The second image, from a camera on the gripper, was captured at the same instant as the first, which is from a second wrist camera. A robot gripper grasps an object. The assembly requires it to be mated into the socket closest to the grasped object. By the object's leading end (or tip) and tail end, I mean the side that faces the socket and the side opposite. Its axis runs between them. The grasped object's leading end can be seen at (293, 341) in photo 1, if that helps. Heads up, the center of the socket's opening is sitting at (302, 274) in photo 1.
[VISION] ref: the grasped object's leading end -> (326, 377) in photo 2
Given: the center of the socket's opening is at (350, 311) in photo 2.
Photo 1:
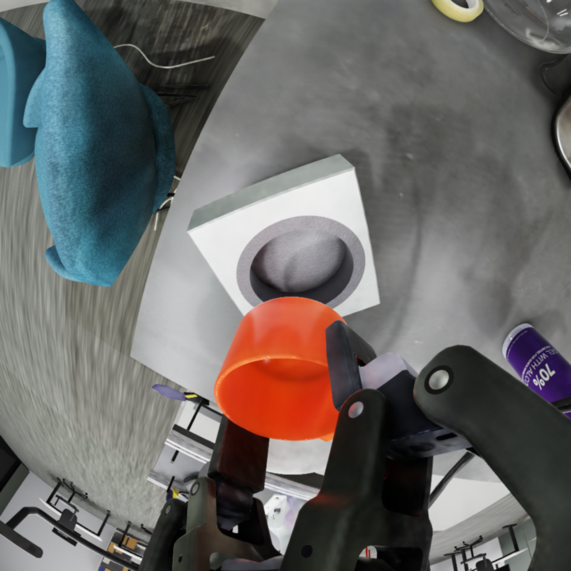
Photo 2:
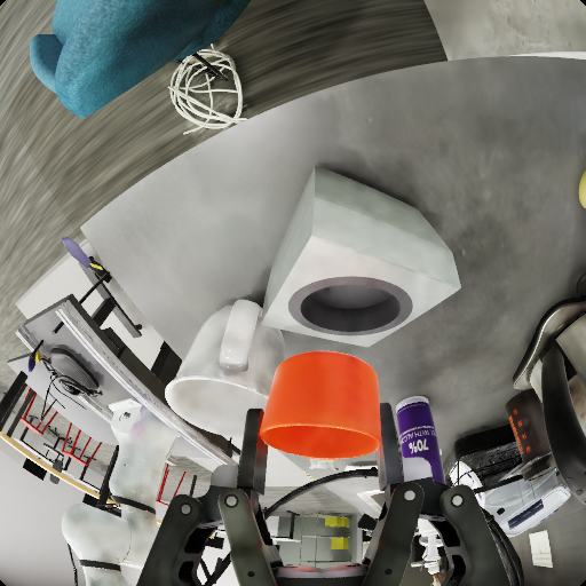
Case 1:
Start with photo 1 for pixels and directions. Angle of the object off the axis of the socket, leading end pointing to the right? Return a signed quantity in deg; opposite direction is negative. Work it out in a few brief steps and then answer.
Leading end at (293, 341)
30 mm back along its center line: (289, 395)
If it were straight, that would be at (304, 402)
The difference has a component of 12.8 px to the left
At about 2.68 px/mm, that's 12.8 / 2.68 = 4.8 mm
Its tail end leans asin(4.8 / 30) = 9° that way, so its leading end points to the right
=> 9
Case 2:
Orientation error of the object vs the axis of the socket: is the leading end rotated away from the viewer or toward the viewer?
Away
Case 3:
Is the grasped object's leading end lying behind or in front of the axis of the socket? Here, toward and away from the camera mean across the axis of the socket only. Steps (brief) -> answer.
Photo 1: leading end at (293, 341), socket at (302, 274)
Photo 2: leading end at (326, 377), socket at (350, 311)
Let g be the gap along the axis, d the offset away from photo 1's camera, and s the offset to the right in photo 1
s ≈ -11.0 mm
In photo 1 it looks 27.6 mm out along the axis: 0.65 g + 0.76 d + 0.04 s = 27.6
In photo 2 it looks 32.5 mm out along the axis: 0.89 g + 0.37 d + 0.28 s = 32.5
Solving: g = 38.2 mm, d = 4.2 mm
=> Behind
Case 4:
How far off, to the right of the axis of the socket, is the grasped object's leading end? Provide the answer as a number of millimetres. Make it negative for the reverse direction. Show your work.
Leading end at (293, 341), socket at (302, 274)
Gap along the axis ≈ 38.4 mm
Pushed straight in, it lands at (283, 284)
Its miss has a component of 20.6 px to the left
Scale that way ≈ 1.87 px/mm
Offset = 20.6 / 1.87 = 11.0 mm
=> -11.0
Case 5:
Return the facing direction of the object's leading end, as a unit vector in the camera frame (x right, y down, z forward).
[0.08, -0.51, 0.86]
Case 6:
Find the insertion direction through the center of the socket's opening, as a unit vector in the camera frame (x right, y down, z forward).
[-0.12, -0.66, 0.75]
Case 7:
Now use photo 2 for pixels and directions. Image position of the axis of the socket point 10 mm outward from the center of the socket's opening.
(350, 328)
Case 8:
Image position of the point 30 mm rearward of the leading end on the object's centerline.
(321, 434)
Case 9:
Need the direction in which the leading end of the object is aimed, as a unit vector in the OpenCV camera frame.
[0.14, -0.69, 0.71]
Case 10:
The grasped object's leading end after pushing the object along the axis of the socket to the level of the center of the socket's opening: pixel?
(329, 309)
